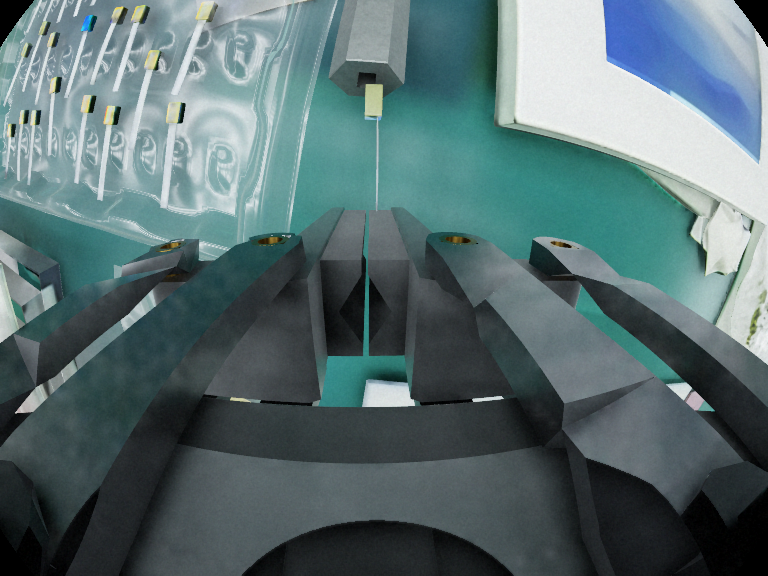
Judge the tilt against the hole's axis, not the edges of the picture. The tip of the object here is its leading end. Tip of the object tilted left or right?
Left
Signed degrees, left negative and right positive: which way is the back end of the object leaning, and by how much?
+5°
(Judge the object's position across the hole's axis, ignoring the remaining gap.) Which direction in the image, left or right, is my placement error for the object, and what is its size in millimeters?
Right, 2.8 mm
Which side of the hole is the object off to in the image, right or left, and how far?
Right, 2.8 mm
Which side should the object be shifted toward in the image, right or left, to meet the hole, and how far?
Left, 2.8 mm
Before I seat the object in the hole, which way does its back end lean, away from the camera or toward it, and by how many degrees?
Away from the camera, by 19 degrees.
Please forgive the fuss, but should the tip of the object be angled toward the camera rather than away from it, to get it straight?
No
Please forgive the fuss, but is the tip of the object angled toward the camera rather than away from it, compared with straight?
Yes
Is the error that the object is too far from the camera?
Yes
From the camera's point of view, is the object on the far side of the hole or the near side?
The far side
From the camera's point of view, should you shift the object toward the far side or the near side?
The near side
